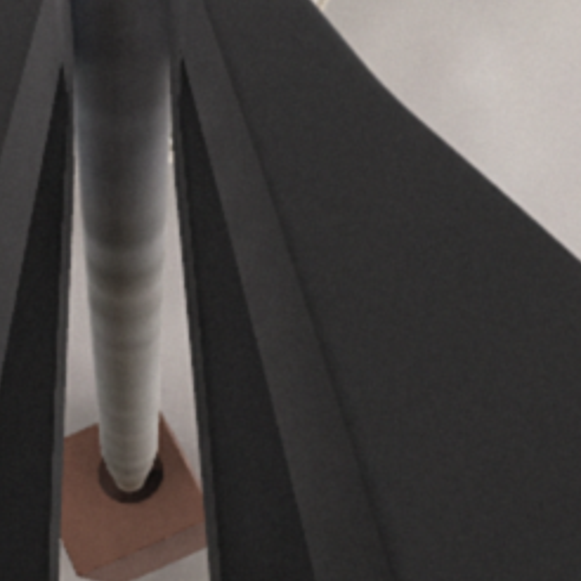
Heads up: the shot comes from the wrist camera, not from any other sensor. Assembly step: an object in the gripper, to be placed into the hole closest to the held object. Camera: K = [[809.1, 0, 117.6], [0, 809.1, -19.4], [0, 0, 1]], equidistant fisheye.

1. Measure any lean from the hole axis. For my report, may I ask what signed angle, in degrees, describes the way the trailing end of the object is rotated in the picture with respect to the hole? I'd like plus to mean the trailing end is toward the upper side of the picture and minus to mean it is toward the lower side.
+11°

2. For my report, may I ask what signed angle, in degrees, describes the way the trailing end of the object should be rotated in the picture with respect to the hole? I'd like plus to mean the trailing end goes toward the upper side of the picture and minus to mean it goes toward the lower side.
-11°

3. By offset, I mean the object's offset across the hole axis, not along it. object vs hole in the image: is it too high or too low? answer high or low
low

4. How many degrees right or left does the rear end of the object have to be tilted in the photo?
10° left.
